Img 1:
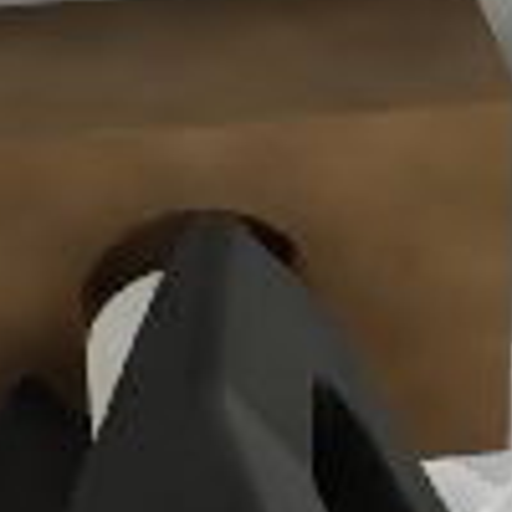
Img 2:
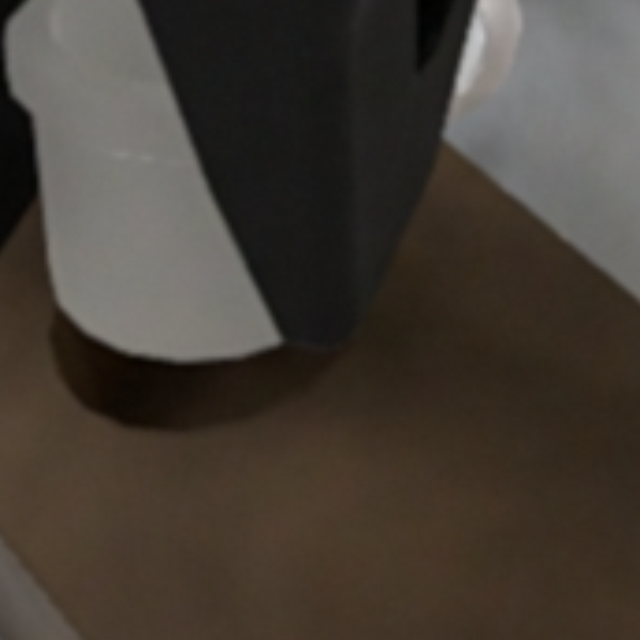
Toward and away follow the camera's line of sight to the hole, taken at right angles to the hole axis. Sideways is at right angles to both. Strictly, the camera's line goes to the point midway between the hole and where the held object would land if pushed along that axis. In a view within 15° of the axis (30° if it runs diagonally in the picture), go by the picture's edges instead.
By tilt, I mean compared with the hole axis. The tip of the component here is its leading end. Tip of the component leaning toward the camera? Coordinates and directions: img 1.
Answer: Yes
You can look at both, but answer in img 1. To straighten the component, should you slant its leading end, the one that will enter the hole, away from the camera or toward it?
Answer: away
